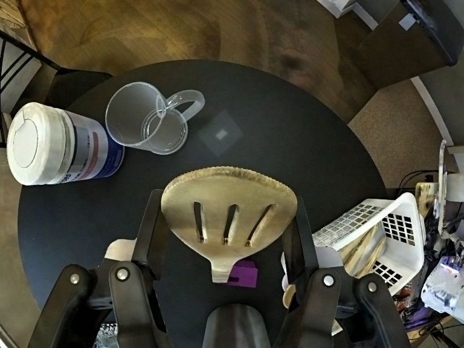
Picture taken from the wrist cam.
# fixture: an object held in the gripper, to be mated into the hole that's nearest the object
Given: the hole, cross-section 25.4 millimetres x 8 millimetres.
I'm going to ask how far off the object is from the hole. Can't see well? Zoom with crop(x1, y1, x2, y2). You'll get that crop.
crop(170, 230, 270, 330)
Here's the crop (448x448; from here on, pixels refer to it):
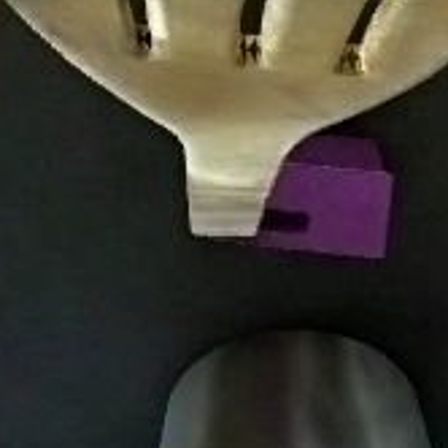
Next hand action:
Swing the object's tail end 6.0° to the left and 10.8° toward the bottom of the picture, pivoting on its leading end. Turn it 6.6° clockwise, as seen from its tail end. Shift the object 18.0 mm to the right and 2.5 mm toward the top of the picture. Then slide it straight in.
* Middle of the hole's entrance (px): [274, 220]
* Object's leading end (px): [223, 227]
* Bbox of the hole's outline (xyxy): [238, 205, 310, 234]
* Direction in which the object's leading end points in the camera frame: [-0.08, 0.57, 0.82]
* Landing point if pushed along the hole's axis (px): [225, 226]
